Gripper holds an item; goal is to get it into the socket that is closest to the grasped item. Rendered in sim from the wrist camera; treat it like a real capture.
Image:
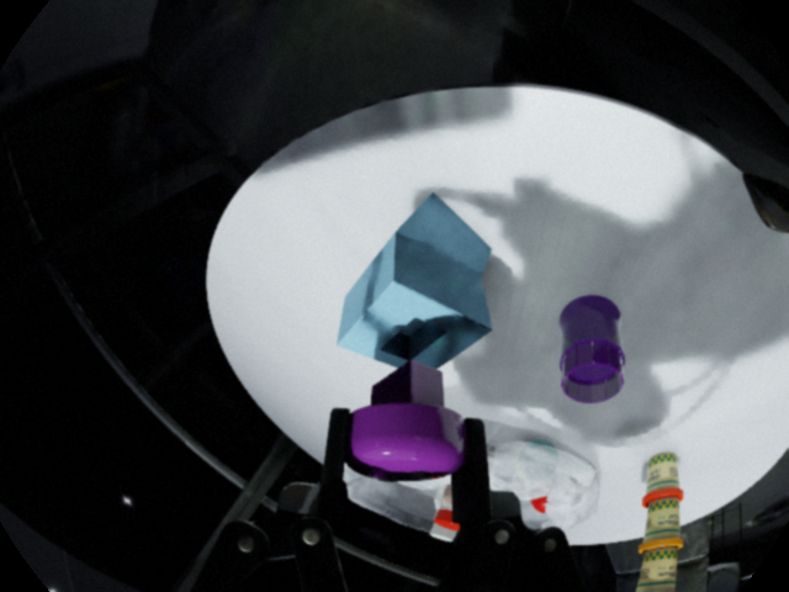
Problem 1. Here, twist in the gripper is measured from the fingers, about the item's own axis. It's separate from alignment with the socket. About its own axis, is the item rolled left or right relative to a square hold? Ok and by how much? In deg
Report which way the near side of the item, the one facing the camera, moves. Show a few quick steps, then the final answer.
Across its leading end, its midline runs from [389, 373] to [421, 384]
Square in the fingers, that would run from [386, 376] to [424, 380]
So it's rolled about 24° right
=> right, 24 degrees
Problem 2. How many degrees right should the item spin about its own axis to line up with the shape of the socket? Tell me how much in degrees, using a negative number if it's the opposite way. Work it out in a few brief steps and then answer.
Across its leading end, its midline runs from [389, 373] to [421, 384]
Matched to the socket, that would run from [388, 373] to [421, 384]
So it's rolled about 2° right
=> -2
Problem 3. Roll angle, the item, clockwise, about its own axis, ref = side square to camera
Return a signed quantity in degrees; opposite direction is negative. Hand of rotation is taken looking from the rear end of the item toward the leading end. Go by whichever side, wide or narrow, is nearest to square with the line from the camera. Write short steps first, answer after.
Across its leading end, its midline runs from [389, 373] to [421, 384]
Square to the camera, that would run from [385, 378] to [425, 379]
So it's rolled about 36° clockwise
=> +36
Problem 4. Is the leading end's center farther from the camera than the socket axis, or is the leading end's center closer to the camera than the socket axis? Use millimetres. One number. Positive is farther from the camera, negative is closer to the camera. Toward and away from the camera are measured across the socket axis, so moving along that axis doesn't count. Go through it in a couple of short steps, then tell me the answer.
Leading end at [405, 379], socket at [412, 341]
Gap along the axis ≈ 26.4 mm
Pushed straight in, it lands at [405, 328]
Its miss has a component of 13.0 px closer to the camera
Scale that way ≈ 1.29 px/mm
Offset = 13.0 / 1.29 = 10.1 mm
=> -10.1
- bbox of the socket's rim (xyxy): [379, 317, 447, 361]
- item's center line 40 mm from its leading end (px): [404, 476]
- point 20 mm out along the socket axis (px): [412, 377]
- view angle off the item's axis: 61 degrees
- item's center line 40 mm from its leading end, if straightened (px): [404, 476]
